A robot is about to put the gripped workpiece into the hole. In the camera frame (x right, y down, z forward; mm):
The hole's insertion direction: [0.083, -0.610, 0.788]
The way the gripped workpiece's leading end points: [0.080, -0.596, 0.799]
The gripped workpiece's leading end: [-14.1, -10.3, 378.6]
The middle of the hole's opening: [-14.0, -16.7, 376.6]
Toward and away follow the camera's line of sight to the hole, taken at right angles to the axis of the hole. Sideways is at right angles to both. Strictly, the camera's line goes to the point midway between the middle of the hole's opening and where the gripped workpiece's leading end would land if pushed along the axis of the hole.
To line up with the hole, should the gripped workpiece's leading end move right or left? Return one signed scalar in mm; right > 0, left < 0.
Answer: -1.2

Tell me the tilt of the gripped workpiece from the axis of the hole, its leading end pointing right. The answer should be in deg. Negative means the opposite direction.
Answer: +0.1

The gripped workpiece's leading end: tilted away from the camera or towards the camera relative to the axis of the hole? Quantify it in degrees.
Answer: 1.0° away

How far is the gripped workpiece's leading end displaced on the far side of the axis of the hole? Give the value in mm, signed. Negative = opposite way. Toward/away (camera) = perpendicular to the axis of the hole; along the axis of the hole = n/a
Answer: +6.2
